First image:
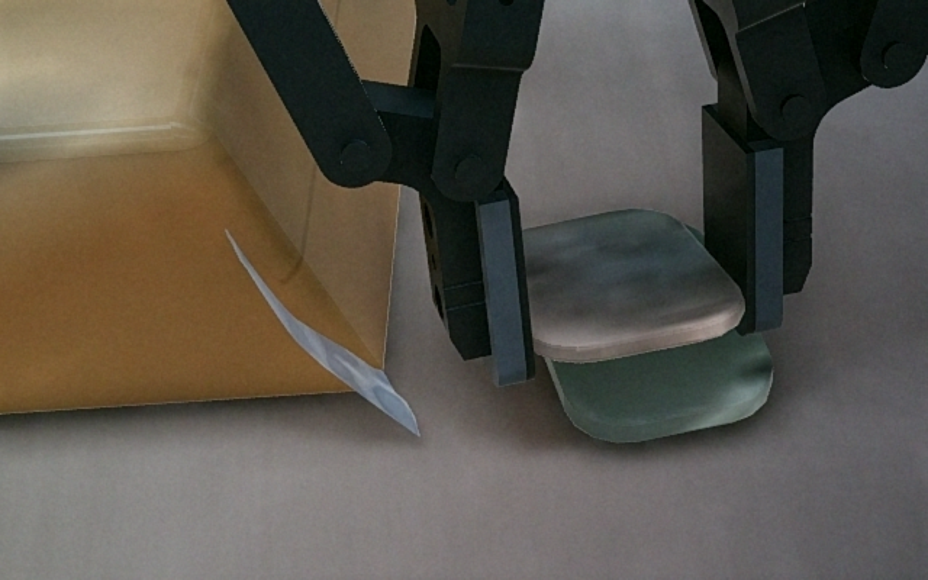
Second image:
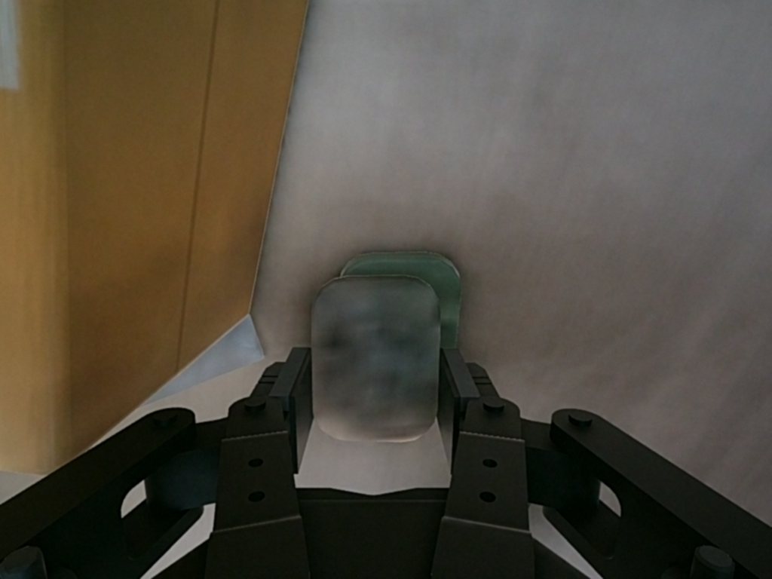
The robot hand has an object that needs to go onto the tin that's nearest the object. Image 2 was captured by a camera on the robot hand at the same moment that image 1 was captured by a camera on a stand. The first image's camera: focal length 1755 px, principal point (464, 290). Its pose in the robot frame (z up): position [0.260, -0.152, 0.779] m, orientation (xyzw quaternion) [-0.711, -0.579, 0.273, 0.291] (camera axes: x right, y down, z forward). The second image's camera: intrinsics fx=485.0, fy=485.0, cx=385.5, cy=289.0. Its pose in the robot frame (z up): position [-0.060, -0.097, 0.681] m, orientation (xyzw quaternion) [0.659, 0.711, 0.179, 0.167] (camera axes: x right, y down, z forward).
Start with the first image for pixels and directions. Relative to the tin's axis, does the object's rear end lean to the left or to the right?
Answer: Left
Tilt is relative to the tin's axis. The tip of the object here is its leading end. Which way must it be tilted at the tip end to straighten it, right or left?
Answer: left
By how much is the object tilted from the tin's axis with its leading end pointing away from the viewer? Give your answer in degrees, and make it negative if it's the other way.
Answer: -17
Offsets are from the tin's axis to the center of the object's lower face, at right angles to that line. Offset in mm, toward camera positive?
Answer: 4.8 mm
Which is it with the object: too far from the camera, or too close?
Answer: Too close to the camera, 4.8 mm.
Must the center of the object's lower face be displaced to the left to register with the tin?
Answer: No
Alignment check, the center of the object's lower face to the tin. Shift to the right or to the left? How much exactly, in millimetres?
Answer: 6.1 mm right
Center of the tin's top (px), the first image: (641, 313)
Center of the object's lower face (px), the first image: (609, 290)
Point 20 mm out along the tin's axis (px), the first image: (643, 234)
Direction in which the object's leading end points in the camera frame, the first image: [0.11, 0.89, 0.43]
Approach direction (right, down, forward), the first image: [0.05, 0.73, 0.68]
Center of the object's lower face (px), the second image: (375, 358)
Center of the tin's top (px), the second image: (398, 332)
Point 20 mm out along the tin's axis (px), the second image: (399, 370)
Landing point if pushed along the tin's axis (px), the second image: (375, 339)
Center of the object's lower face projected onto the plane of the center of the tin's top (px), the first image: (608, 331)
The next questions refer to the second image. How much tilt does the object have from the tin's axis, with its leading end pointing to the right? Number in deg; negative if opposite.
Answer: -1
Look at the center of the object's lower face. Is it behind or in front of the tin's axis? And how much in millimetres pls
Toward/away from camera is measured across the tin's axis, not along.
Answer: 2.6 mm behind
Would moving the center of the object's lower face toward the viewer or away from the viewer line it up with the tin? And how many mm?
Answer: 2.6 mm toward
